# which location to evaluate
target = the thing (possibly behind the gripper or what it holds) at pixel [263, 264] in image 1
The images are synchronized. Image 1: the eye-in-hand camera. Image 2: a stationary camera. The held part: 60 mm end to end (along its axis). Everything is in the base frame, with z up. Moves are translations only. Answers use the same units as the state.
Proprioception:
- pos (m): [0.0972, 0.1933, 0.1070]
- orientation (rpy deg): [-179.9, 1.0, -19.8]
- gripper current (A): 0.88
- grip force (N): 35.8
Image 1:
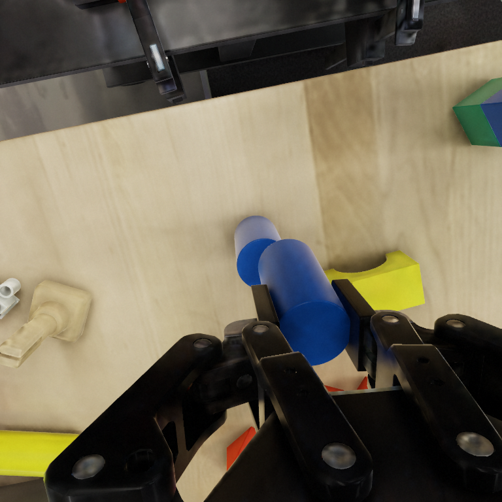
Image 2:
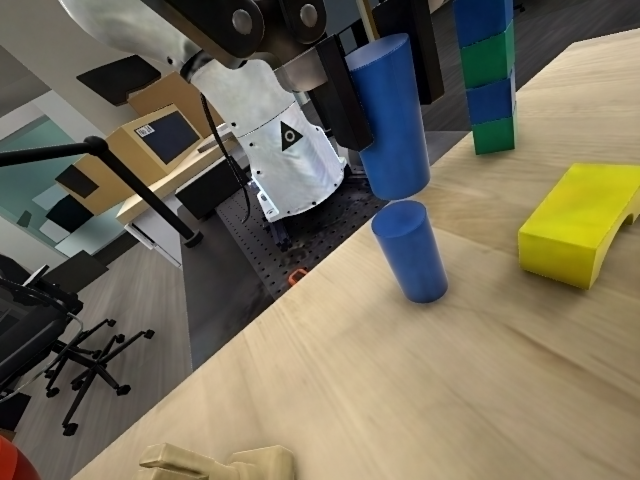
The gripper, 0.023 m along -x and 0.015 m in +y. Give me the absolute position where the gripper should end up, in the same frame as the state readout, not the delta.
[0.0742, 0.2083, 0.1070]
